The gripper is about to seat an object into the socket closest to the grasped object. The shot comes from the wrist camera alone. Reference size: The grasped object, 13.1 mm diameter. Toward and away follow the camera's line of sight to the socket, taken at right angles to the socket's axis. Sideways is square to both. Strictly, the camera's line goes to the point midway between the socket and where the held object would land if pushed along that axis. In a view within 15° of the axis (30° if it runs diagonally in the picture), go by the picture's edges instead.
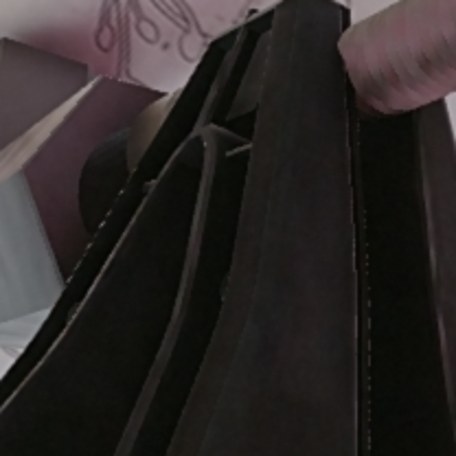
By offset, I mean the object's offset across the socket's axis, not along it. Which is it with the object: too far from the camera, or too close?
Too far from the camera, 4 mm.
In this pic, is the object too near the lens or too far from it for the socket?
Too far
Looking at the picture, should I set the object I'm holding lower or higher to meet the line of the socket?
lower
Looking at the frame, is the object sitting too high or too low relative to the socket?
Too high
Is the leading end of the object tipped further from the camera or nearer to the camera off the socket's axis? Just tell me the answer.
Nearer
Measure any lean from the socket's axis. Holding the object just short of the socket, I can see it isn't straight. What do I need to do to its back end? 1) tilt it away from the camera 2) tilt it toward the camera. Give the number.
2
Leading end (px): (179, 160)
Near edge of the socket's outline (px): (85, 229)
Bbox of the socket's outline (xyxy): [78, 126, 216, 272]
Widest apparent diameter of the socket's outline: 149 px
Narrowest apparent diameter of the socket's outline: 135 px
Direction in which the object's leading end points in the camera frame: [-0.54, 0.24, 0.81]
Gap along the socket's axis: 0.1 cm
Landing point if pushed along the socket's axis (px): (175, 163)
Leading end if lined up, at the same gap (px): (153, 196)
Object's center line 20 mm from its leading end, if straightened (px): (271, 115)
